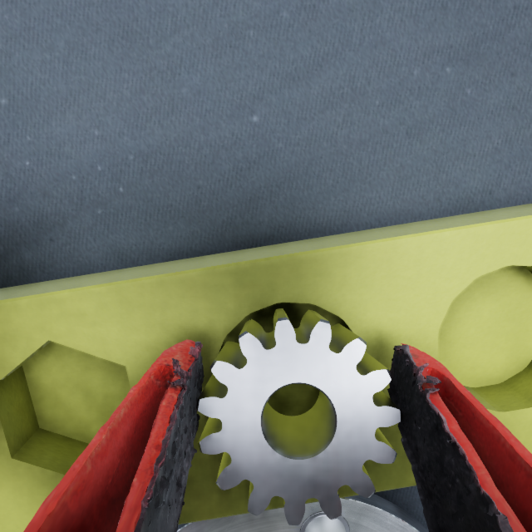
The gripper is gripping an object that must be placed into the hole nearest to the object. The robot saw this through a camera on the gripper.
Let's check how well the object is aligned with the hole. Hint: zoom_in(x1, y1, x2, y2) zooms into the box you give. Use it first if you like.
zoom_in(120, 222, 430, 532)
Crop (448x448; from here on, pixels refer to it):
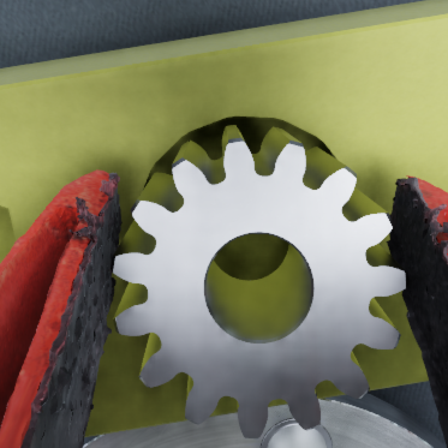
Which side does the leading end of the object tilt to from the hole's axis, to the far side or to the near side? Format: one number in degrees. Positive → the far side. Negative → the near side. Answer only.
+11
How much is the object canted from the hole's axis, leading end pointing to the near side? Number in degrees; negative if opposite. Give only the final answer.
-11
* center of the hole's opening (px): (247, 223)
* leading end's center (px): (248, 238)
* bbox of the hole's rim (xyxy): [137, 116, 358, 323]
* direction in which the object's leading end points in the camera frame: [0.01, 0.03, 1.00]
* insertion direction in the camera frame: [-0.03, -0.17, 0.99]
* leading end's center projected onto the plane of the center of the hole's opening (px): (246, 226)
